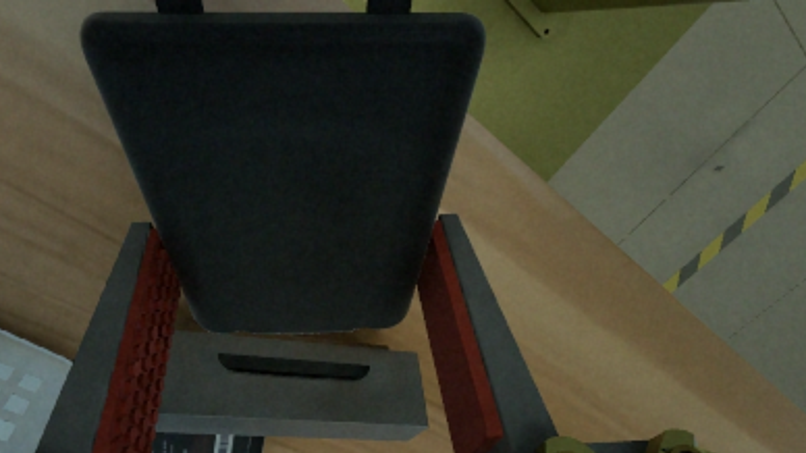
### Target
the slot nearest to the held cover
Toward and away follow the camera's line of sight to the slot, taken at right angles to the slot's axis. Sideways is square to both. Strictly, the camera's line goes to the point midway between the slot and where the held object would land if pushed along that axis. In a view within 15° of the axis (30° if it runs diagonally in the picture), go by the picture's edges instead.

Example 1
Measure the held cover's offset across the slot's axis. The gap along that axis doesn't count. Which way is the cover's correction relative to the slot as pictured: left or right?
Right
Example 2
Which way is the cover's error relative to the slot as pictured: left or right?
Left
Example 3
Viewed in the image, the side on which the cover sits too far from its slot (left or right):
Left
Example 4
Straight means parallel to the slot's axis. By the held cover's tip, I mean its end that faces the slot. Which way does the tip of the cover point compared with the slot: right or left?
Right
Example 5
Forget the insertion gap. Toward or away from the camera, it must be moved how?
Away from the camera
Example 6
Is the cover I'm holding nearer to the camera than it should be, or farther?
It's nearer than it should be.
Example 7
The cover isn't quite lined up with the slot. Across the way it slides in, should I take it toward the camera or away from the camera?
away
